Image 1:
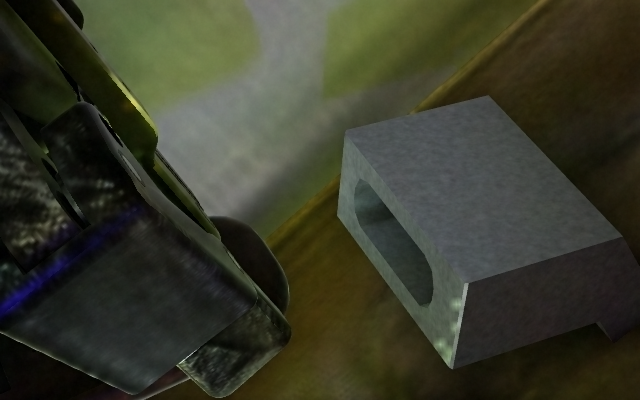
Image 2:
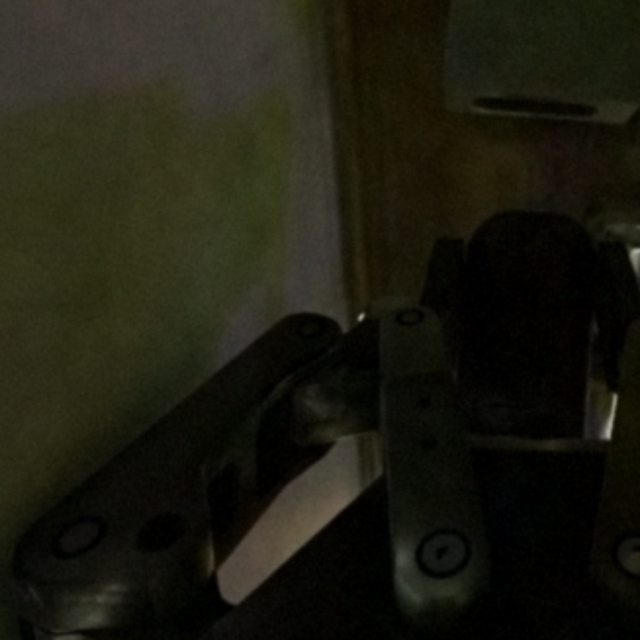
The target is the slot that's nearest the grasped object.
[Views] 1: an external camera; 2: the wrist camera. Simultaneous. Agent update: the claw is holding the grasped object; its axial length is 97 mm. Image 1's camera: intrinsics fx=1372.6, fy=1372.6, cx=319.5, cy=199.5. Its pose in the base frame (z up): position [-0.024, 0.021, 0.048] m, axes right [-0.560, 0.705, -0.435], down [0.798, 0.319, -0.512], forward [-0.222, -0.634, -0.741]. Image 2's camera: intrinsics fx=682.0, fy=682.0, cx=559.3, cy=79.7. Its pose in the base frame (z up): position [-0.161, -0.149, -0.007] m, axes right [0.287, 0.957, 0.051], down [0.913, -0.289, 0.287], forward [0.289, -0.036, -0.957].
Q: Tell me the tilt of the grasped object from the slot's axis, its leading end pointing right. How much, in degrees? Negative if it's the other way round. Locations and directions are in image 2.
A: 0

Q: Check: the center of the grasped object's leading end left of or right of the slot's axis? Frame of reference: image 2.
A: right

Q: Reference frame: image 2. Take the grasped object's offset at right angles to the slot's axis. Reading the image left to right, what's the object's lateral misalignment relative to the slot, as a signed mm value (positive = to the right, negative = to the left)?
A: +2.0 mm

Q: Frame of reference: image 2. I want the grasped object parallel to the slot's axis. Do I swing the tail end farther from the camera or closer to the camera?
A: closer

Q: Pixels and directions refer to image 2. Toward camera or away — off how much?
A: 6.6 mm toward the camera.
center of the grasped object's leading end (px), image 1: (274, 258)
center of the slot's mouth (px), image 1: (392, 241)
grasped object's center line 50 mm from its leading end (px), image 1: (61, 353)
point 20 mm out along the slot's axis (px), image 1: (314, 263)
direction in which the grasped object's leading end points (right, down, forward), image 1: [0.89, -0.39, 0.24]
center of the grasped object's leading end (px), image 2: (534, 210)
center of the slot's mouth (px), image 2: (534, 107)
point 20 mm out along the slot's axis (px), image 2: (530, 173)
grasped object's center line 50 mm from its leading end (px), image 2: (520, 396)
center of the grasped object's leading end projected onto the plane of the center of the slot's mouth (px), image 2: (541, 101)
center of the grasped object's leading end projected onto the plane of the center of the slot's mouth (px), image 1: (398, 224)
